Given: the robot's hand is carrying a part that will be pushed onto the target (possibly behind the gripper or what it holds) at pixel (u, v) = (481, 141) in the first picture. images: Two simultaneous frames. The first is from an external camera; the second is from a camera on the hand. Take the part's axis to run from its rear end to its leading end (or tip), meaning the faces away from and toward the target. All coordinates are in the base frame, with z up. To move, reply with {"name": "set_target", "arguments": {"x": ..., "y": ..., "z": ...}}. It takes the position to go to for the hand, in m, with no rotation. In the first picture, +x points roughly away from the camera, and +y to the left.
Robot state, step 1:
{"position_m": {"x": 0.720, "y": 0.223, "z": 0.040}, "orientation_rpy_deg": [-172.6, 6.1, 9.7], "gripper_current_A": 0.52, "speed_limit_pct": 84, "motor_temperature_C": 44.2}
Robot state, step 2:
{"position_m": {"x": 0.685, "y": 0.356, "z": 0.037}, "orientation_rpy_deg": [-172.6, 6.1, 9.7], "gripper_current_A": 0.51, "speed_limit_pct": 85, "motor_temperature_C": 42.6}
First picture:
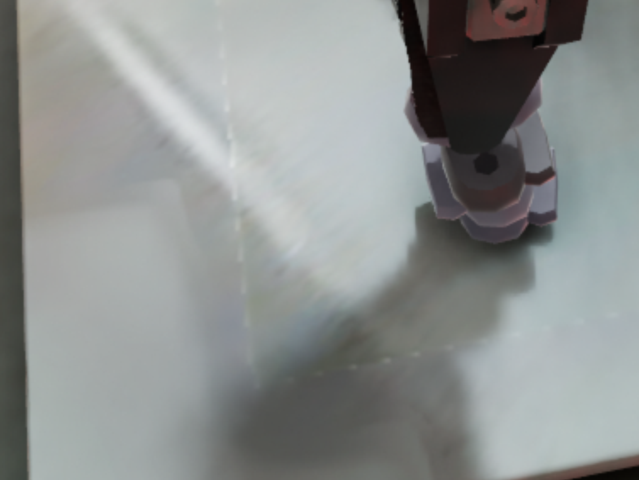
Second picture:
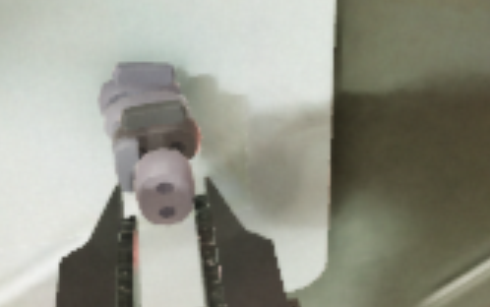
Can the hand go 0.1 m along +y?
{"name": "set_target", "arguments": {"x": 0.685, "y": 0.456, "z": 0.037}}
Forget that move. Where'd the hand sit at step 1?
{"x": 0.720, "y": 0.223, "z": 0.040}
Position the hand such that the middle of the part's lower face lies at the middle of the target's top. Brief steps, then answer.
Now at {"x": 0.685, "y": 0.356, "z": 0.037}
Move by {"x": 0.000, "y": 0.000, "z": -0.009}
x: 0.685 + 0.000 = 0.685
y: 0.356 + 0.000 = 0.356
z: 0.037 - 0.009 = 0.028
Final answer: {"name": "set_target", "arguments": {"x": 0.685, "y": 0.356, "z": 0.028}}
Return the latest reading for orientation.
[-172.6, 6.1, 9.7]
